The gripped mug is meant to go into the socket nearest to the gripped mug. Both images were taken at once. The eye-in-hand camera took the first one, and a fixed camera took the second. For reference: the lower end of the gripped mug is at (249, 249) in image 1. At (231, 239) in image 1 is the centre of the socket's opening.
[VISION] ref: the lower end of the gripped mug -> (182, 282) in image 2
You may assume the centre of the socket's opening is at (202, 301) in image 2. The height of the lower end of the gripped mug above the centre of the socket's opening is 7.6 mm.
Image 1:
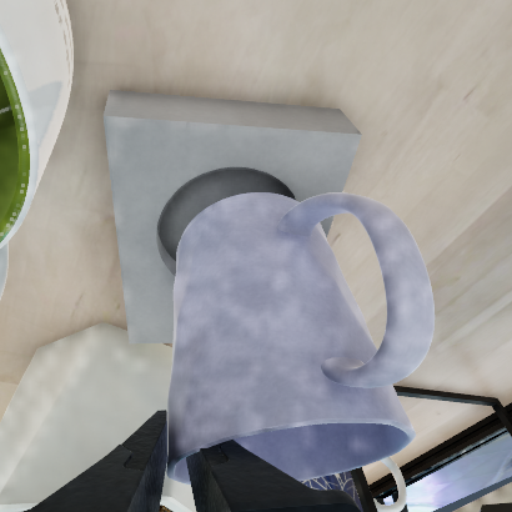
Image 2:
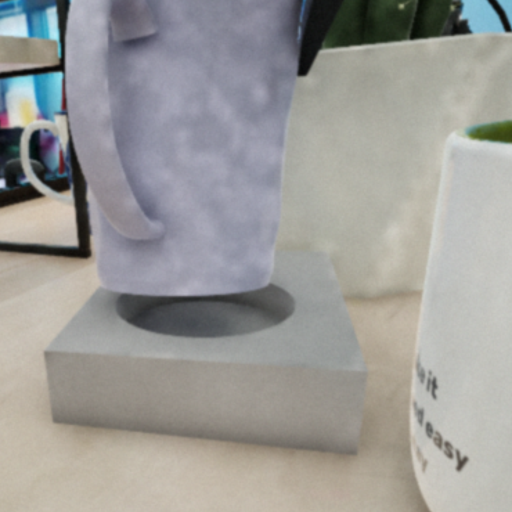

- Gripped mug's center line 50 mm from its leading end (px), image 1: (265, 338)
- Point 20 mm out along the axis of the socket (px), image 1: (236, 264)
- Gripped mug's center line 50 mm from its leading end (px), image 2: (182, 156)
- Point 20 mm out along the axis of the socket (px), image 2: (202, 254)
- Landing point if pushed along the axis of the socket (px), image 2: (183, 299)
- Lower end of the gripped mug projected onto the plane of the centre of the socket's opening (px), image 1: (246, 240)

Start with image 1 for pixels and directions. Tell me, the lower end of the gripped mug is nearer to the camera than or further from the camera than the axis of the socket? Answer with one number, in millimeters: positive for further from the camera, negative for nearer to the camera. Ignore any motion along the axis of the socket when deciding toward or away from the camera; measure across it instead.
3.3

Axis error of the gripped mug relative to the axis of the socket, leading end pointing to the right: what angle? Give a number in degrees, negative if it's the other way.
3

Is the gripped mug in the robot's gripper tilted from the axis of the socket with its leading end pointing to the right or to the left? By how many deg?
Right, 3°

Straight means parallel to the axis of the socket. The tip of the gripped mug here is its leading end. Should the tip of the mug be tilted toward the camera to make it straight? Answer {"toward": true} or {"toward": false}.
{"toward": false}

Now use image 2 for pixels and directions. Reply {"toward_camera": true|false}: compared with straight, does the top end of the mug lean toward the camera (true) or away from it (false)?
{"toward_camera": false}

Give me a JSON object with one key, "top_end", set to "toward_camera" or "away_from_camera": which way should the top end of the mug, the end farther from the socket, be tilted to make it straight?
{"top_end": "toward_camera"}
